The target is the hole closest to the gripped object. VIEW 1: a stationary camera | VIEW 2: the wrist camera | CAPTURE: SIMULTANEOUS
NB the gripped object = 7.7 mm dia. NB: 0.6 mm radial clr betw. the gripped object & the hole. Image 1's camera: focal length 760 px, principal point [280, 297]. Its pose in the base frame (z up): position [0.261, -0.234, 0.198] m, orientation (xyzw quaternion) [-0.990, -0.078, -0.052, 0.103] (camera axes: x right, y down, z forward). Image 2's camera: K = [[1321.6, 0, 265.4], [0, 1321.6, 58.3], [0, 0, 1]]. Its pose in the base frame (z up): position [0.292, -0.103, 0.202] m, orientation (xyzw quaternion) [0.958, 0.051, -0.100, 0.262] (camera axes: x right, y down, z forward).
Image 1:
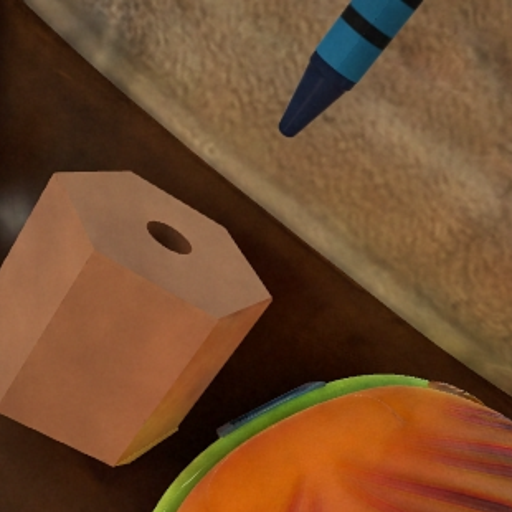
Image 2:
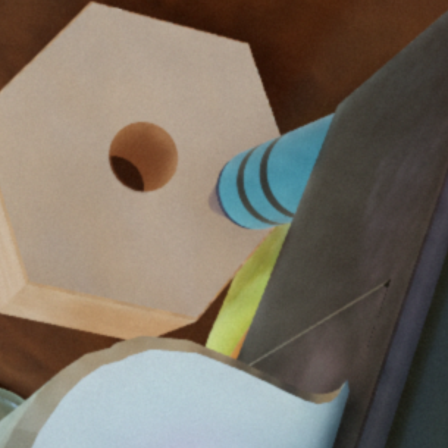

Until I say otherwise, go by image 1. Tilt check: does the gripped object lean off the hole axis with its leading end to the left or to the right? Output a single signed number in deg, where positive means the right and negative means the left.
-3
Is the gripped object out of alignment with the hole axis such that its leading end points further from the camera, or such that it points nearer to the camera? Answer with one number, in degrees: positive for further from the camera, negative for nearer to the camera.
+4
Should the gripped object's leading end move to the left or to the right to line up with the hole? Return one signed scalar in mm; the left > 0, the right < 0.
+5.8
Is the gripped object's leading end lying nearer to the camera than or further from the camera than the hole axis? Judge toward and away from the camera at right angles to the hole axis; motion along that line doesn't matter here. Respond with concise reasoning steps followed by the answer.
Image 1: leading end at [283, 134], hole at [169, 237]
Image 2: leading end at [219, 201], hole at [143, 156]
Let g be the gap along the axis, d the offset away from image 1's camera, and s the offset to the right in image 1
s ≈ 5.8 mm
In image 1 it looks 21.9 mm out along the axis: 0.92 g + 0.39 d - 0.01 s = 21.9
In image 2 it looks 2.3 mm out along the axis: 0.29 g + 0.88 d + 0.38 s = 2.3
Solving: g = 27.7 mm, d = -9.0 mm
=> Nearer
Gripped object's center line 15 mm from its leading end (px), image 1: [348, 50]
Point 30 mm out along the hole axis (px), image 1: [267, 89]
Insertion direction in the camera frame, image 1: [-0.56, 0.74, 0.37]
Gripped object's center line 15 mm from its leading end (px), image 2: [265, 186]
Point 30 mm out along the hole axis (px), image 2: [203, 96]
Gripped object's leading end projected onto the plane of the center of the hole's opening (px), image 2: [161, 241]
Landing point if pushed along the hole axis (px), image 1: [186, 275]
